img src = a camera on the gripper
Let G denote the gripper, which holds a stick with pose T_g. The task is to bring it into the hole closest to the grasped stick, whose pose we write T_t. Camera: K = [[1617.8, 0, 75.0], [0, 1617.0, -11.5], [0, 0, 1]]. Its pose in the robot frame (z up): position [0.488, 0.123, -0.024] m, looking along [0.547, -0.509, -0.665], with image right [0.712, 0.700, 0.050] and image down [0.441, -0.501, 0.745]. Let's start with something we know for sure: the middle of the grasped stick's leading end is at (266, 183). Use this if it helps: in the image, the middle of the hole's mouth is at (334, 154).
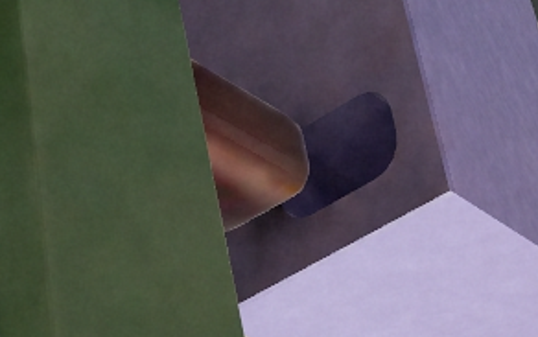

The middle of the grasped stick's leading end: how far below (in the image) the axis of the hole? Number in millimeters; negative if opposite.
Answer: 6.9
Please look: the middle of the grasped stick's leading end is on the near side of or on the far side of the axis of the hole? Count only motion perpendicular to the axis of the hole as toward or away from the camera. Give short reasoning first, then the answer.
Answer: Leading end at (266, 183), hole at (334, 154)
Gap along the axis ≈ 3.7 mm
Pushed straight in, it lands at (287, 195)
Its miss has a component of 19.8 px to the far side
Scale that way ≈ 6.03 px/mm
Offset = 19.8 / 6.03 = 3.3 mm
=> Far side
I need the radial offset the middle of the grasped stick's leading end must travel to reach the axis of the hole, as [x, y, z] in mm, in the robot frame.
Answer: [0.0, 7.4, -1.8]
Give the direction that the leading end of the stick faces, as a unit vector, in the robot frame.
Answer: [1.00, 0.00, -0.03]
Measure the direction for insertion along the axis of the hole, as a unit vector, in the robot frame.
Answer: [1.00, 0.00, 0.00]
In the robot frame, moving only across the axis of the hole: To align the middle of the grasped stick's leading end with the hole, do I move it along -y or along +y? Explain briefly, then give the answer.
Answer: Move toward the bottom of the picture ≈ -6.9 mm, along [0.00, -0.78, 0.63]
Move to the far side ≈ -3.3 mm, along [0.00, -0.63, -0.78]
y: -6.9 × -0.78 + -3.3 × -0.63 = 7.5 mm
=> +y
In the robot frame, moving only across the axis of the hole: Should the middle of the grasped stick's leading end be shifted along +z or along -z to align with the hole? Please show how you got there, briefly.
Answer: Move toward the bottom of the picture ≈ -6.9 mm, along [0.00, -0.78, 0.63]
Move to the far side ≈ -3.3 mm, along [0.00, -0.63, -0.78]
z: -6.9 × 0.63 + -3.3 × -0.78 = -1.8 mm
=> -z
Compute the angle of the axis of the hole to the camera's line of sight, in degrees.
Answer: 46°
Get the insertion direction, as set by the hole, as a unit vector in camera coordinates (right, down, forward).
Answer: [0.71, 0.44, 0.55]
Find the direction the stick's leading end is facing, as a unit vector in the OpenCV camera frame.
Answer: [0.71, 0.42, 0.57]
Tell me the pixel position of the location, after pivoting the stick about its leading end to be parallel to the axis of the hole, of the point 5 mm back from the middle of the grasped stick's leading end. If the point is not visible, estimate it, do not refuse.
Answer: (238, 167)
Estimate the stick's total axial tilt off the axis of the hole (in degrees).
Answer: 2°
